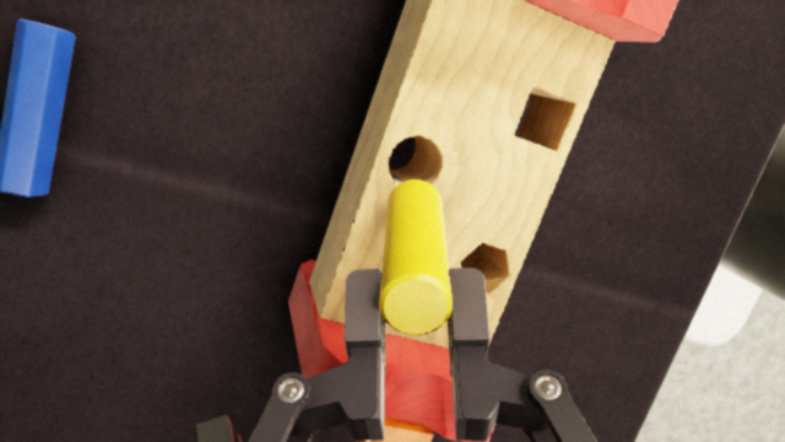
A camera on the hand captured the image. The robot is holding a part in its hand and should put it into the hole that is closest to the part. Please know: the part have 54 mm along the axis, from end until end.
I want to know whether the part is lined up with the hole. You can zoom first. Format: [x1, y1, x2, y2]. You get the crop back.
[290, 70, 550, 330]
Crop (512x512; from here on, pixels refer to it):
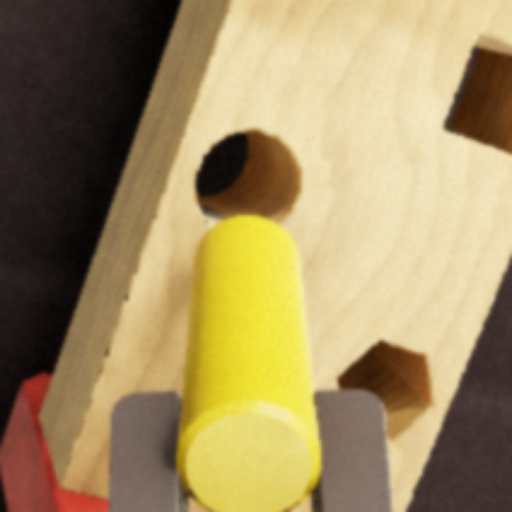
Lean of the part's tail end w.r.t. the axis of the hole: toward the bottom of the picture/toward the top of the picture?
Down
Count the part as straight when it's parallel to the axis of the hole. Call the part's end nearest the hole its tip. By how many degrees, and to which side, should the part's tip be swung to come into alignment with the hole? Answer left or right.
15 degrees, left
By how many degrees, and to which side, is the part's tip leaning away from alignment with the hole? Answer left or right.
15 degrees, right
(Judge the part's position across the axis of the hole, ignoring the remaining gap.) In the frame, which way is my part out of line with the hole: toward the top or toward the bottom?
bottom
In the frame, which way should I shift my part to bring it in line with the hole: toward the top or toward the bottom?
top
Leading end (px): (246, 262)
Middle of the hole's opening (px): (248, 185)
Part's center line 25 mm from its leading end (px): (247, 341)
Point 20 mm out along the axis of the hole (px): (288, 214)
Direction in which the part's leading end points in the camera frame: [0.03, -0.43, 0.90]
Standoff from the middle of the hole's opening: 0.65 cm
